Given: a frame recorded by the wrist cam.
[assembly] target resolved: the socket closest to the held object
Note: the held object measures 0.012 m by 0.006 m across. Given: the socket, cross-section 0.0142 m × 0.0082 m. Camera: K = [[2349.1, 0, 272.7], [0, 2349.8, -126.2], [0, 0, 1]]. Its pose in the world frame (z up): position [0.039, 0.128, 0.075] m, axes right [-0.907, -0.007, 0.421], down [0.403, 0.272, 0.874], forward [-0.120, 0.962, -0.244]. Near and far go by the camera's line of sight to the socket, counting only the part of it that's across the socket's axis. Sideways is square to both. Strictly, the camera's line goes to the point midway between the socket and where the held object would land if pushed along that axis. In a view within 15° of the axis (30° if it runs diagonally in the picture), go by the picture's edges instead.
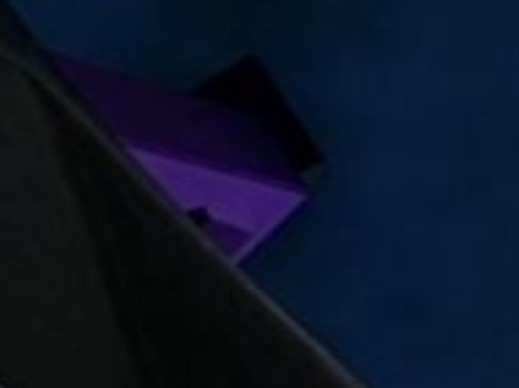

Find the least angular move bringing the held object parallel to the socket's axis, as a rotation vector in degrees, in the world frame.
[-23, -15, 12]
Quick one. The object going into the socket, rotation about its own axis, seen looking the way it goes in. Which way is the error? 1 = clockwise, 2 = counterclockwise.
2
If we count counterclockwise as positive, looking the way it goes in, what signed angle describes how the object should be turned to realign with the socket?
-15°
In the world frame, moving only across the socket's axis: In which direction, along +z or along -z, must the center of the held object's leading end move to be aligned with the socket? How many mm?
2.5 mm -z
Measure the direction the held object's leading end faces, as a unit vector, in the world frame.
[-0.45, 0.86, 0.22]
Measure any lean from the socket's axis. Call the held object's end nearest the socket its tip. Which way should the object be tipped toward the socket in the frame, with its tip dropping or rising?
rising
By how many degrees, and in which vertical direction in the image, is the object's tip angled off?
25° down
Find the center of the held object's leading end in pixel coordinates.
(210, 224)
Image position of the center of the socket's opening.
(206, 167)
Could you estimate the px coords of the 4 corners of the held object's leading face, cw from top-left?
(111, 254), (256, 112), (313, 193), (163, 336)
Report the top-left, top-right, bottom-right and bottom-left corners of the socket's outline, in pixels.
(85, 159), (253, 51), (334, 175), (161, 276)
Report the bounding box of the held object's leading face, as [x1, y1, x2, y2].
[111, 112, 313, 336]
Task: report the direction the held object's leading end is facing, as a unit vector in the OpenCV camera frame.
[0.50, 0.25, 0.83]
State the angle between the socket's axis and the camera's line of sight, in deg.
37
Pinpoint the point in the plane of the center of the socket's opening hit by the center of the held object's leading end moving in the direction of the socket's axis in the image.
(240, 200)
